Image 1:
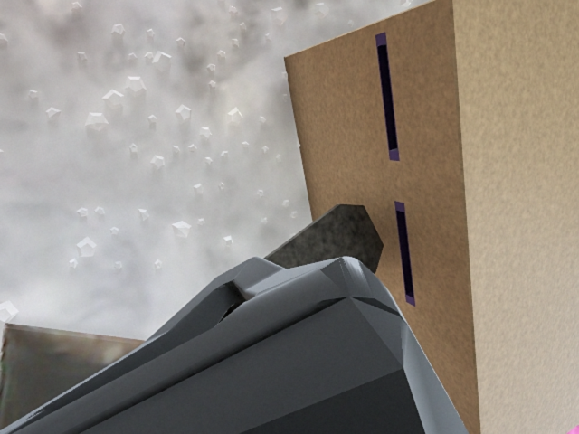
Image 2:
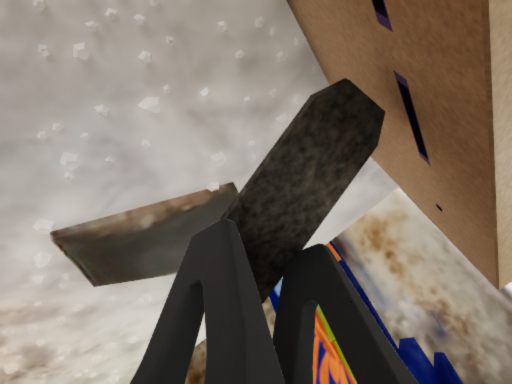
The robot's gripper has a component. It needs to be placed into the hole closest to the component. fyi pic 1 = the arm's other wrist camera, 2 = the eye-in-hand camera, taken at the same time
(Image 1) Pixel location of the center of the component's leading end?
[372, 225]
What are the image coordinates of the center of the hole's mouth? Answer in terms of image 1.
[405, 255]
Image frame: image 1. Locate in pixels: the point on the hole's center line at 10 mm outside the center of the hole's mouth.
[381, 264]
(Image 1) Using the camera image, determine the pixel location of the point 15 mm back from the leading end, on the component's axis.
[342, 251]
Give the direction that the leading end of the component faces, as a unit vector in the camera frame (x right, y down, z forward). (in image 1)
[0.72, -0.54, 0.44]
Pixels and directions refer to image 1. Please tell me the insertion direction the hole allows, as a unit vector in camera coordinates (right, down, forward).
[0.88, -0.28, 0.38]
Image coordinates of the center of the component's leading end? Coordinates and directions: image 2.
[366, 95]
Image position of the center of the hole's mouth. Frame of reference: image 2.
[414, 124]
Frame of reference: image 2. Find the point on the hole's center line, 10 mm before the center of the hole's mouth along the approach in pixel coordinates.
[381, 148]
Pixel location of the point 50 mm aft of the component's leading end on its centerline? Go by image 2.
[254, 248]
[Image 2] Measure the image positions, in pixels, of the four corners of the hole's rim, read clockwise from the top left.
[397, 80], [407, 88], [428, 159], [419, 151]
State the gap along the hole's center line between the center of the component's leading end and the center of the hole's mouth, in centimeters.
0.58 cm
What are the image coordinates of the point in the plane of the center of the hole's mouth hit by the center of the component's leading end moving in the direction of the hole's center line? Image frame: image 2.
[385, 80]
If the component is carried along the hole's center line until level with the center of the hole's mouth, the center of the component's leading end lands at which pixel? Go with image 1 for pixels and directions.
[385, 220]
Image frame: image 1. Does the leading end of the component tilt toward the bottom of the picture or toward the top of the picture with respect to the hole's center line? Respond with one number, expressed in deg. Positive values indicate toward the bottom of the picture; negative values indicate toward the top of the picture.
-18
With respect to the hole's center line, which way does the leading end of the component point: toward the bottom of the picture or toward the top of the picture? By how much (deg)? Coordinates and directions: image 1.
Up, 18 degrees
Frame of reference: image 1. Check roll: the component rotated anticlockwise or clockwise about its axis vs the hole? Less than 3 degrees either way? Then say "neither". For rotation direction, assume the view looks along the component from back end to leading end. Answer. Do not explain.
Anticlockwise
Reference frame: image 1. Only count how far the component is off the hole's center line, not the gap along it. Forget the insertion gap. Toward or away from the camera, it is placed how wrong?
Too far away from the camera
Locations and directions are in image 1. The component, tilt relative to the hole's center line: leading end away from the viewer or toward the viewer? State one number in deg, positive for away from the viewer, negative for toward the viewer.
3
